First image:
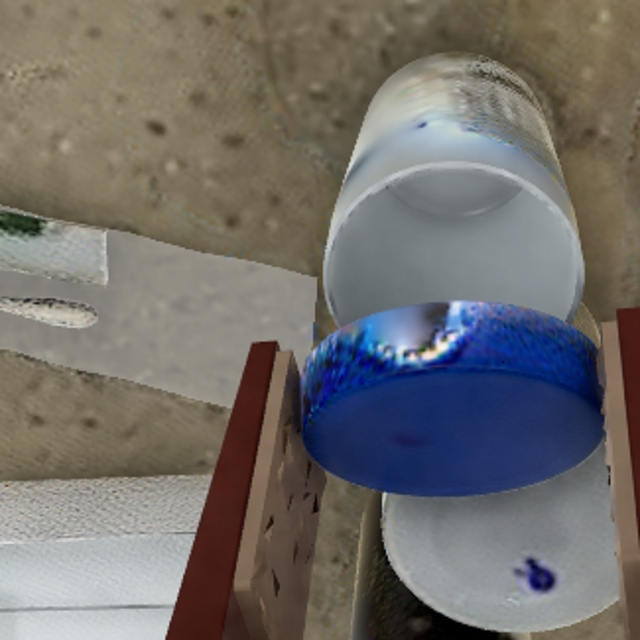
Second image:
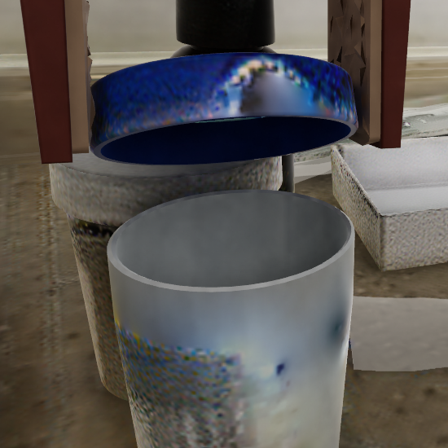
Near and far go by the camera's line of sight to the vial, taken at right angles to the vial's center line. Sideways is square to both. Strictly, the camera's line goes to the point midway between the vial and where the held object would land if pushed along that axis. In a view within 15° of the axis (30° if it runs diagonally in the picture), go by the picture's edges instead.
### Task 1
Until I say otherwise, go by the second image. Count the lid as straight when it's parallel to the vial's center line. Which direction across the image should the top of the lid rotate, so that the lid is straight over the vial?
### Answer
Right
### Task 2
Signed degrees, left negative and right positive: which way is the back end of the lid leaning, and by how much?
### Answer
-4°
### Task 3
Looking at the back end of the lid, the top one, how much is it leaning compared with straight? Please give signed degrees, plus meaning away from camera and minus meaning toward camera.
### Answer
+29°
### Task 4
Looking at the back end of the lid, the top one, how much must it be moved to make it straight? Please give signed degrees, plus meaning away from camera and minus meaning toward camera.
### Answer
-29°
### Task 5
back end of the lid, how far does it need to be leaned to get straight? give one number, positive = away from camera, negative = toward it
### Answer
-29°
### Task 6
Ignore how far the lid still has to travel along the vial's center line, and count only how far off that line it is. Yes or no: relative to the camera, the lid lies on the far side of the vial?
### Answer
Yes
